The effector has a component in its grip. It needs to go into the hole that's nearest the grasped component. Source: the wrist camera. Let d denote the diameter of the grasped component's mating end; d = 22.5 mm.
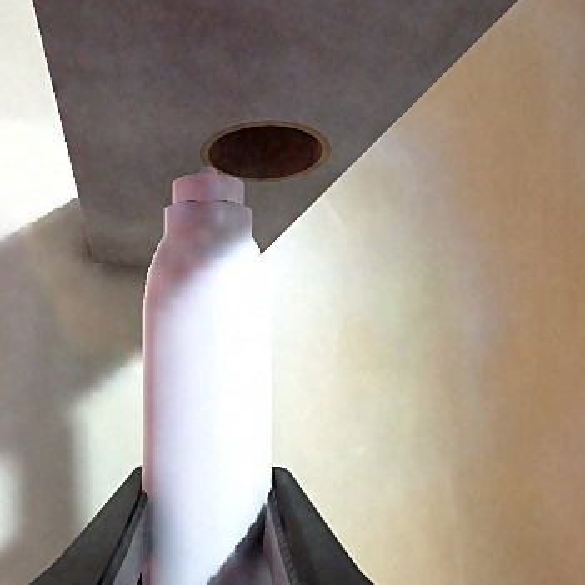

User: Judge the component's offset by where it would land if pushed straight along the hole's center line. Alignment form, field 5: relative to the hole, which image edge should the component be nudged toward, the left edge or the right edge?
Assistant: Right edge
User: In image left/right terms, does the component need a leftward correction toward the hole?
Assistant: No
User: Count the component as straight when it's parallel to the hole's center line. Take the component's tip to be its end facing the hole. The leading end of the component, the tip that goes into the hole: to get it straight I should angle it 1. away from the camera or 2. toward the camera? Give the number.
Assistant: 1
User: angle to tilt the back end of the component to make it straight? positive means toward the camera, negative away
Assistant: +7.2°
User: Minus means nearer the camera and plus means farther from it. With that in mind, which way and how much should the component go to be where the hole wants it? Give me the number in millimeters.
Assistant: +12 mm
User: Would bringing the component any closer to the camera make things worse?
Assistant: Yes
